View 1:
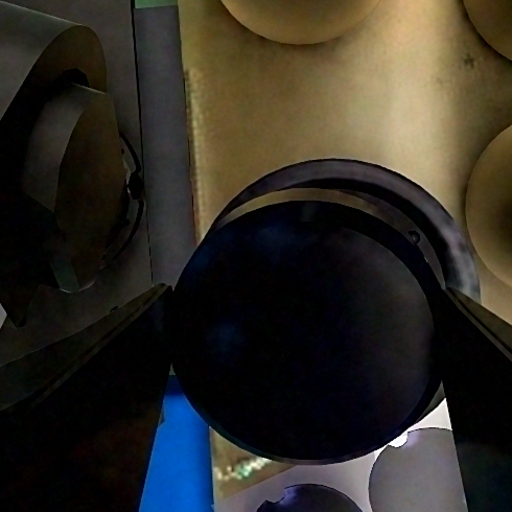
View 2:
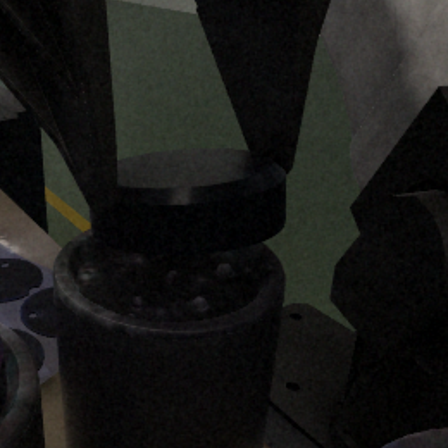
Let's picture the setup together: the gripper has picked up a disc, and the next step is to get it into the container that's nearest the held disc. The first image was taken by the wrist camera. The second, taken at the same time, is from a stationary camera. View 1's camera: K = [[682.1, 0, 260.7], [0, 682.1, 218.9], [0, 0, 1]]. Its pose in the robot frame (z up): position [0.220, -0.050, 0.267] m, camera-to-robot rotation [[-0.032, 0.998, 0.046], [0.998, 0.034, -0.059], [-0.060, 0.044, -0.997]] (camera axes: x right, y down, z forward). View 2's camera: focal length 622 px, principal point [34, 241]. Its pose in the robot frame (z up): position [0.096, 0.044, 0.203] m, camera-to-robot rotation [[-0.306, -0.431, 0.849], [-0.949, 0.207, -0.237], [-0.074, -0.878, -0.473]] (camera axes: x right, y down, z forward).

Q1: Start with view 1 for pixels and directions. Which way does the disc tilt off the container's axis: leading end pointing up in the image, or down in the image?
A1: up

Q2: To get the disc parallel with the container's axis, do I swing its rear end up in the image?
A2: yes

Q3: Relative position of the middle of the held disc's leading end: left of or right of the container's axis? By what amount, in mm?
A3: 6.5 mm left
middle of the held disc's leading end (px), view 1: [307, 314]
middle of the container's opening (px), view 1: [333, 305]
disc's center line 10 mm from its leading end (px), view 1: [306, 331]
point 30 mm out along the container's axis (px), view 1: [339, 330]
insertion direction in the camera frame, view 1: [0.06, -0.04, 1.00]
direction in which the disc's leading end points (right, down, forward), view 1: [0.07, -0.22, 0.97]
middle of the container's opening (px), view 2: [165, 263]
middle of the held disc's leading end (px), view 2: [184, 222]
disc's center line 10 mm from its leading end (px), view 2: [183, 191]
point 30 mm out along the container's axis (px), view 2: [167, 175]
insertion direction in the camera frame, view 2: [0.07, 0.88, 0.47]
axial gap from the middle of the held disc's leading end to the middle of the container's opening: 13.1 mm
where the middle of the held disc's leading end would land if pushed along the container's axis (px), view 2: [183, 258]
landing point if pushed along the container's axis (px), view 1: [306, 304]

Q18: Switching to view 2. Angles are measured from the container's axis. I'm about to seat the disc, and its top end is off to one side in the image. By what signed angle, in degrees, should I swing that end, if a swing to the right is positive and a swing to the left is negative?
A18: 4.6°

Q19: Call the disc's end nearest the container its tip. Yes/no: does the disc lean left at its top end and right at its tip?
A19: yes

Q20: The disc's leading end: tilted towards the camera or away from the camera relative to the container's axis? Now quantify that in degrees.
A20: 8.9° towards

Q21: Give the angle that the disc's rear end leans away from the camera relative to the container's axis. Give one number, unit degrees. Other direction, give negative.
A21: 8.9
